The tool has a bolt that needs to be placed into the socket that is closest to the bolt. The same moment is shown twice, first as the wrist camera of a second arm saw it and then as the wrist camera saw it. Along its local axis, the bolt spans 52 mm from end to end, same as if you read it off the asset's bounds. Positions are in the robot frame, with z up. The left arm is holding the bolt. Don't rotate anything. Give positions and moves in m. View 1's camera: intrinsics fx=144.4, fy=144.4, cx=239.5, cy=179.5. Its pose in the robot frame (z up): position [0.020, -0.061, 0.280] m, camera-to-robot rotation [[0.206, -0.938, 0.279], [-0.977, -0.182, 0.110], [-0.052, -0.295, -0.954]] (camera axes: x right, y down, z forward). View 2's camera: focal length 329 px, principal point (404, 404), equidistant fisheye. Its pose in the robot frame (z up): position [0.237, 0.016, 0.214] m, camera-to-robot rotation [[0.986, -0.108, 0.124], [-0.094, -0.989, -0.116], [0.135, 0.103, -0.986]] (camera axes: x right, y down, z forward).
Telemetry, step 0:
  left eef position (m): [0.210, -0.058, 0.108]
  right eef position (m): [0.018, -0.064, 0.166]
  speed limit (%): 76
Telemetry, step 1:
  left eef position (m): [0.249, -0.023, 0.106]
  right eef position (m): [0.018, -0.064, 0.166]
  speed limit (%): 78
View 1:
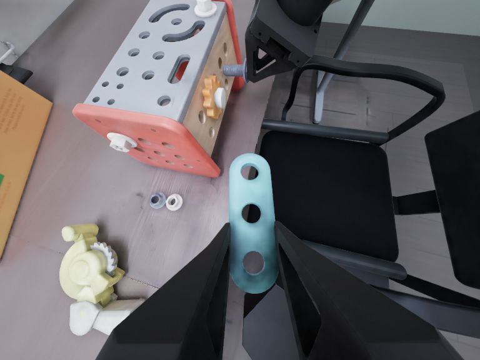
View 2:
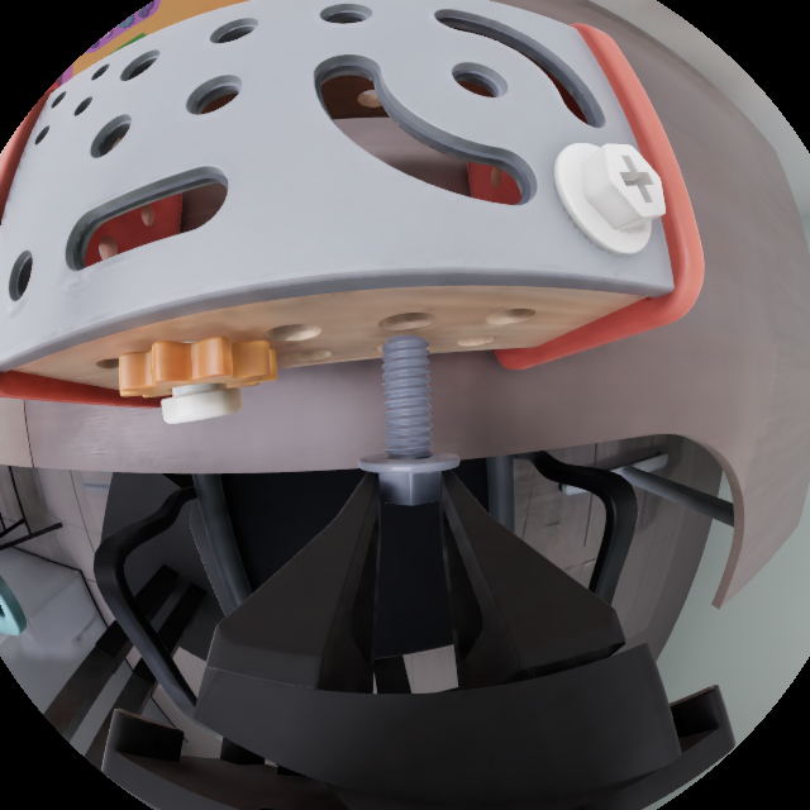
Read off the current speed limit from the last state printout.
78%
